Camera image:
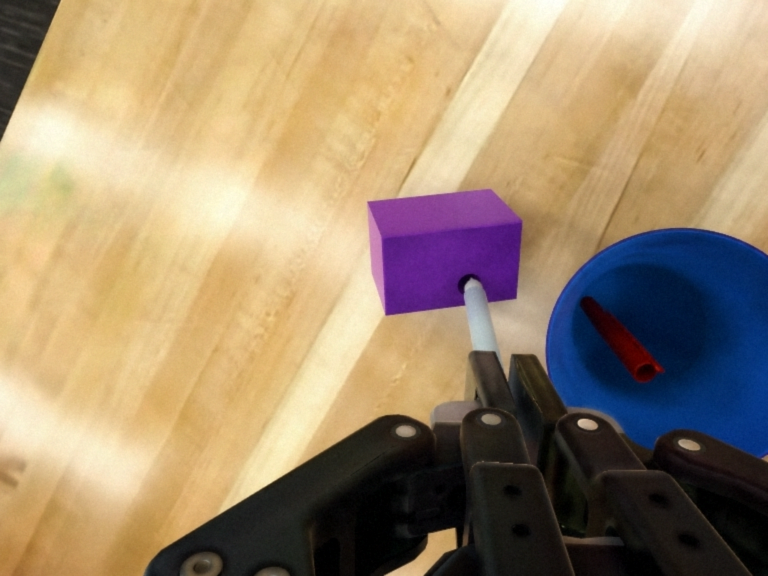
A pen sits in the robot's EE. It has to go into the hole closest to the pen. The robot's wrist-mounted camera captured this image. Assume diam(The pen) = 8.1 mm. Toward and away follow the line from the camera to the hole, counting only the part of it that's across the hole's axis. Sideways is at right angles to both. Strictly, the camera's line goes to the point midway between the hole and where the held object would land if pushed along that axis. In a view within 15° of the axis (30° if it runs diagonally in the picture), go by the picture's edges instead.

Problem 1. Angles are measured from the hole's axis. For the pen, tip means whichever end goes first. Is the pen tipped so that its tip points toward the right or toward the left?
Its tip points toward the right.
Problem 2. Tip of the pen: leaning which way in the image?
Right
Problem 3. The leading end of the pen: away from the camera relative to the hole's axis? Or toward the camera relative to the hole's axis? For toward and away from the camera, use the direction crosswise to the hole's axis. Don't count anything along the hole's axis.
Toward
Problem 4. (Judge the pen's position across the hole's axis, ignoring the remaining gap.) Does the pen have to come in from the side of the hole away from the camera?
No
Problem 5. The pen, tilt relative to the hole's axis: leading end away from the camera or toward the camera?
Away
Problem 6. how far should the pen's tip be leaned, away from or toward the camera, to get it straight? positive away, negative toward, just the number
-6.3°
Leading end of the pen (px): [471, 278]
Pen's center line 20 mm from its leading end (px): [476, 303]
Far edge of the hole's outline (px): [474, 293]
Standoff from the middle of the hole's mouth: 6.9 mm
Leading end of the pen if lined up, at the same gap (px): [474, 292]
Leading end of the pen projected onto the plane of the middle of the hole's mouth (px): [466, 270]
